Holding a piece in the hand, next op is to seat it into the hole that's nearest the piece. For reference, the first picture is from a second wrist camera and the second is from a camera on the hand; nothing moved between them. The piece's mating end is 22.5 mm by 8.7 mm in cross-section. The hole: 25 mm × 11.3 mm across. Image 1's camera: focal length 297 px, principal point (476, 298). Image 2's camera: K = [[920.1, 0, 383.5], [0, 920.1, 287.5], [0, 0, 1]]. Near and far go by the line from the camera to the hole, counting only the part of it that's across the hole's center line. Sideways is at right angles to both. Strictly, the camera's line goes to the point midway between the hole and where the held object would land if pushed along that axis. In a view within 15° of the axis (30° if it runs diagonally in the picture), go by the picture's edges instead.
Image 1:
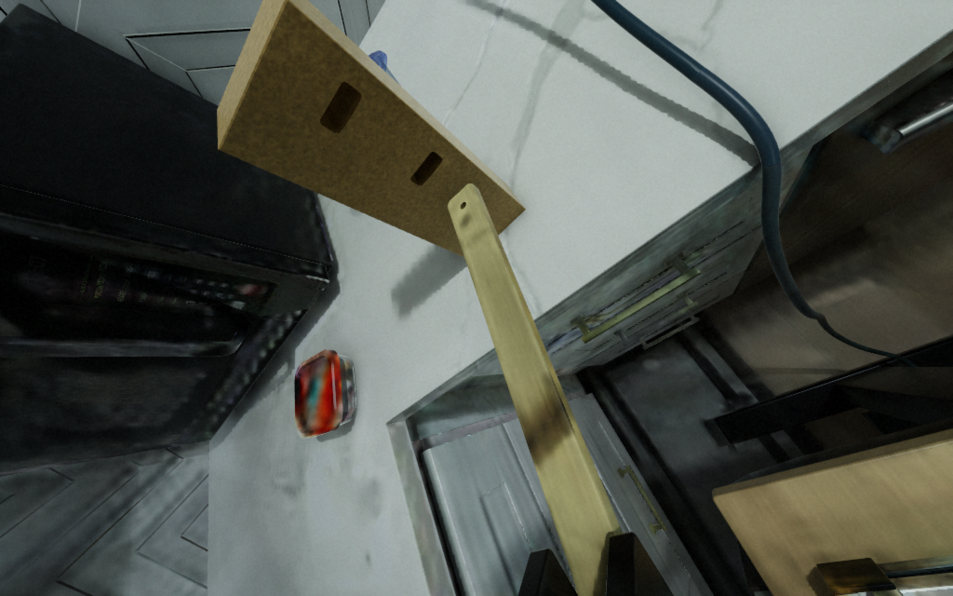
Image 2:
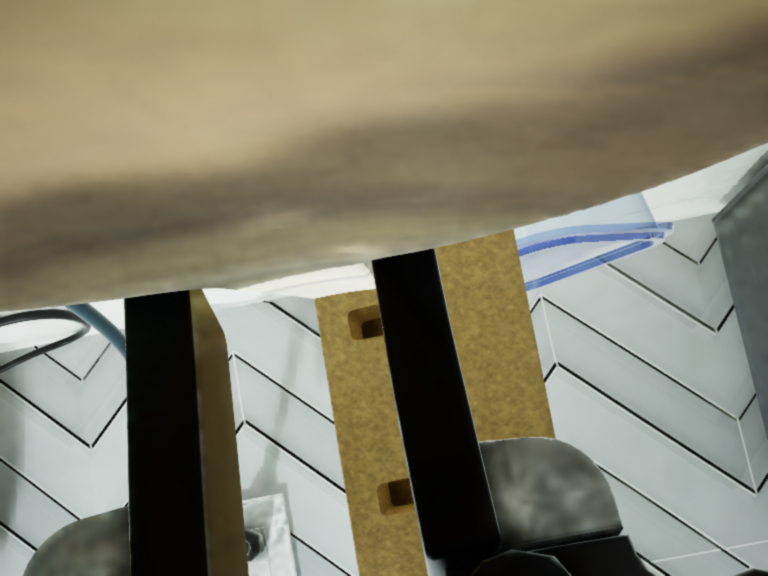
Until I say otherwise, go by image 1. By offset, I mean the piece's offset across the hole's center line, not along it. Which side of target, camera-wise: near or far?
Far.
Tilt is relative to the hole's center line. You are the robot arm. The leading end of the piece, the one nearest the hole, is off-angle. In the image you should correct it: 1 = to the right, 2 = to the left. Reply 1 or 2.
2
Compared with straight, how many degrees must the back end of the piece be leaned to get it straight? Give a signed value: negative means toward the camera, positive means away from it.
+6°
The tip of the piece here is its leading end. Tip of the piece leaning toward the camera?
No
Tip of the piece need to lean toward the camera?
Yes
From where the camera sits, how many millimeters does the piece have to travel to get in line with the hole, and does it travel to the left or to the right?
11.2 mm, to the left
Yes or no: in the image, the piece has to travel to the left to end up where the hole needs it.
Yes
